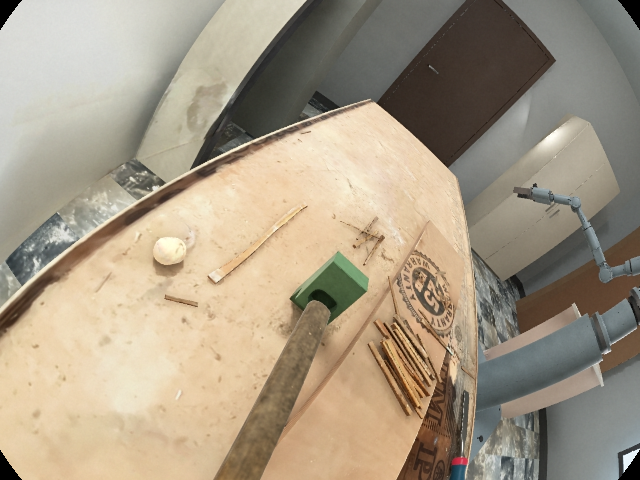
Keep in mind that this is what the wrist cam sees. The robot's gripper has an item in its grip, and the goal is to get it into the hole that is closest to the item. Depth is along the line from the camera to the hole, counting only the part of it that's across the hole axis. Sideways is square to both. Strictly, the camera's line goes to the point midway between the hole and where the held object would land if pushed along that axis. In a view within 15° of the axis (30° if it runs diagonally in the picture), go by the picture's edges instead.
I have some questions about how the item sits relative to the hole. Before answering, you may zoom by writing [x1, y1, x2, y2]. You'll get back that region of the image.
[250, 260, 380, 390]
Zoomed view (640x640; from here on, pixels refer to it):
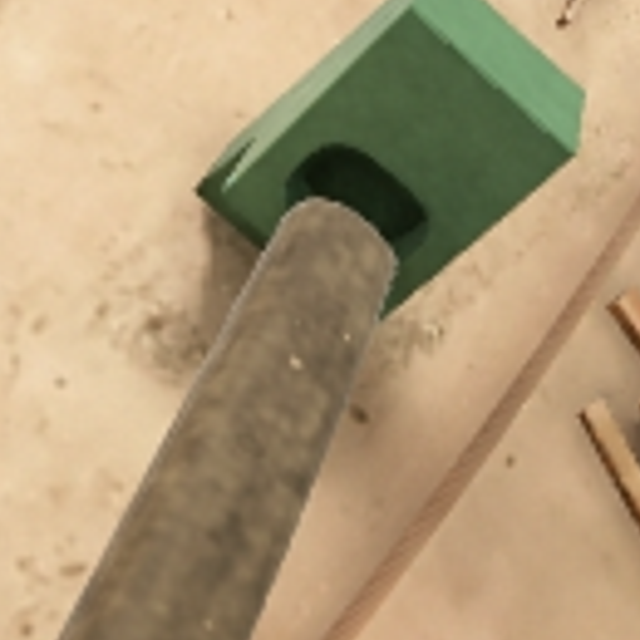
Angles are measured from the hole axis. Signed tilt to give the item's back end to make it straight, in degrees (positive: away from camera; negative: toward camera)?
-11°
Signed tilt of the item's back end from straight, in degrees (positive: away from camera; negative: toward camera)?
+11°
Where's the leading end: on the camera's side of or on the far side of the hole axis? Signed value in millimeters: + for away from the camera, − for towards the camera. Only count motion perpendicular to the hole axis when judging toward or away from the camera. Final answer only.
0.3
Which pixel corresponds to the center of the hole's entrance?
(355, 210)
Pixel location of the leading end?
(342, 235)
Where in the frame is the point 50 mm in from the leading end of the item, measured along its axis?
(260, 417)
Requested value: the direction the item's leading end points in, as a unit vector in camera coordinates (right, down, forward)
[0.28, -0.44, 0.86]
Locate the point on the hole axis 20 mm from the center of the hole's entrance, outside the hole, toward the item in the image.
(332, 260)
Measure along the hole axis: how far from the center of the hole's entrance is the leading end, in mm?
10.2 mm
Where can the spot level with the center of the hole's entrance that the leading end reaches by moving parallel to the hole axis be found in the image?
(353, 210)
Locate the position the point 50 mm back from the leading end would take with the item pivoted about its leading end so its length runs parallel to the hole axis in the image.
(274, 384)
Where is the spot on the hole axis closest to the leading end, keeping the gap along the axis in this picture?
(344, 235)
